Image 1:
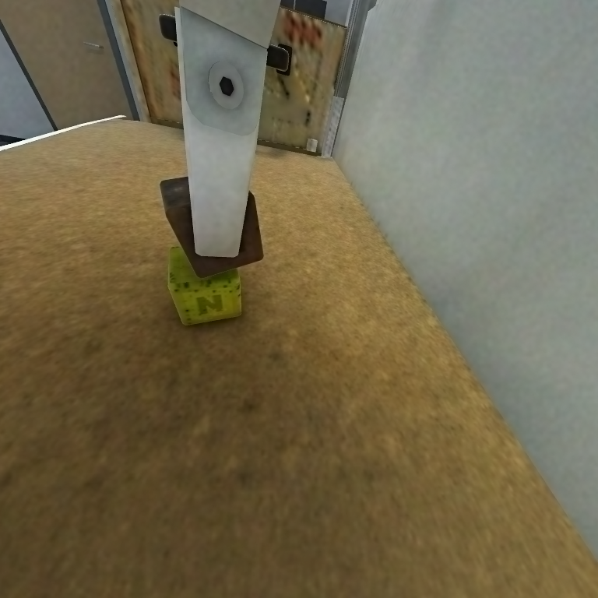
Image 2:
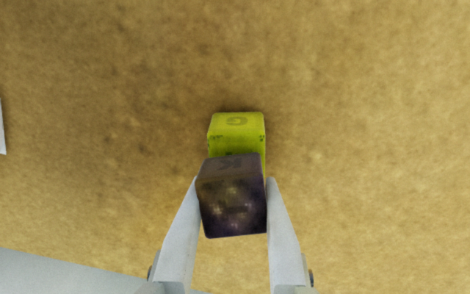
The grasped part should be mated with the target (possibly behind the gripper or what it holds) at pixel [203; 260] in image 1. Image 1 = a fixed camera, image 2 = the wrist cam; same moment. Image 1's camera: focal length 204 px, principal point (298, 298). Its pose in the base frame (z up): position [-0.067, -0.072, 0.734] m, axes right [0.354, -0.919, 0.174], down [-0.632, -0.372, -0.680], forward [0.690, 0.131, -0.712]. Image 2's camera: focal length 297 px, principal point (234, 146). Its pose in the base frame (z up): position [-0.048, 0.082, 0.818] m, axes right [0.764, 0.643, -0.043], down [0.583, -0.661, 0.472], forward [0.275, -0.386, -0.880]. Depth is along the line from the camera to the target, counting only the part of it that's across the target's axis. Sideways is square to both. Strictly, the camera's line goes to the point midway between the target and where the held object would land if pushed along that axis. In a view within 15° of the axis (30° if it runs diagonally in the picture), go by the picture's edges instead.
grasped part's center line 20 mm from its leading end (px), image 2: (233, 194)
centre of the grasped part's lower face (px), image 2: (235, 180)

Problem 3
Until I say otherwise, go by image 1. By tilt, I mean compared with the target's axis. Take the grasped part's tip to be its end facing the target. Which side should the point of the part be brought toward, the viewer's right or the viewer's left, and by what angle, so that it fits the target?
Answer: The viewer's left, 10°
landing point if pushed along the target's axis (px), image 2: (235, 175)
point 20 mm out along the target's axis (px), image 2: (235, 176)

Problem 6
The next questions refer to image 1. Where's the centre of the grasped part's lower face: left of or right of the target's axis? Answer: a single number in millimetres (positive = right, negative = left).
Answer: +12.9

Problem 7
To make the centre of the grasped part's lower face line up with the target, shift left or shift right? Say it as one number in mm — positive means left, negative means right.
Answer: +12.9
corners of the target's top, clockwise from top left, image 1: (169, 245), (229, 242), (239, 276), (167, 284)
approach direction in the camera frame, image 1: [-0.17, 0.68, 0.71]

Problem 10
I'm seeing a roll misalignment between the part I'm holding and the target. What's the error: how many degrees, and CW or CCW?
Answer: 6° CCW
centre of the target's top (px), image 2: (236, 158)
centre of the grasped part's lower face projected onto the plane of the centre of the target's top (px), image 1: (226, 260)
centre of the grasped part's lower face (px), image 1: (225, 252)
